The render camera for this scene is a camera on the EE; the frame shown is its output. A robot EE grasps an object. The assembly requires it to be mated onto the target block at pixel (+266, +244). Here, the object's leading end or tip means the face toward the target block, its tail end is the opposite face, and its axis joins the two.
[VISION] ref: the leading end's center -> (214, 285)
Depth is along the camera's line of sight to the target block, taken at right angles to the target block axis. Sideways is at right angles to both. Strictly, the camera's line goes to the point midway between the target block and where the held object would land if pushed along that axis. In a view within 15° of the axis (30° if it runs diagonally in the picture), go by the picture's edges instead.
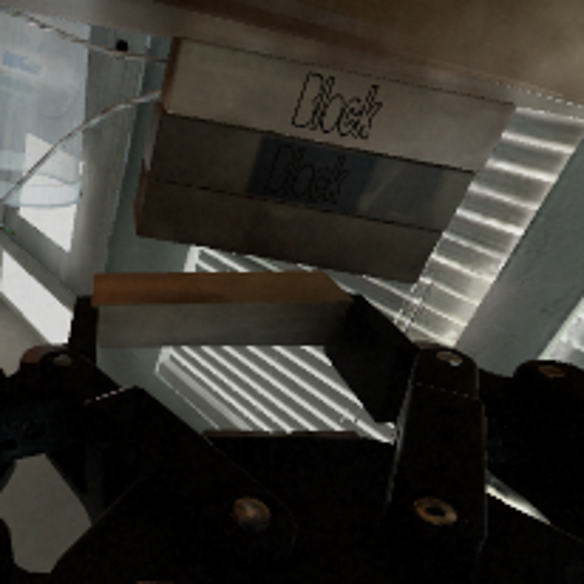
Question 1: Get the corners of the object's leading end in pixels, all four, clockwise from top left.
(93, 272), (324, 269), (355, 301), (91, 304)
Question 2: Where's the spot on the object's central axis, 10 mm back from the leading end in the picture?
(212, 315)
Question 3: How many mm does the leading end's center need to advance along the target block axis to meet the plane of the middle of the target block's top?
17.6 mm
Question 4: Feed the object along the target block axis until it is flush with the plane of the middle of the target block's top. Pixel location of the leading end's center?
(232, 231)
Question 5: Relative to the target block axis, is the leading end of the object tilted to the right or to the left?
left
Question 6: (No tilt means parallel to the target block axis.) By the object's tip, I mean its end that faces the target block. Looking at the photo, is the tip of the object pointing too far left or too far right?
It's pointing too far left.
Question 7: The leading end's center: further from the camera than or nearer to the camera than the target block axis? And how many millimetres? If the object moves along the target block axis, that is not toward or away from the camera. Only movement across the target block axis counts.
Unclear from this view: somewhere between 5.0 mm nearer and 6.0 mm further. I'd look again from closer, or from another side.
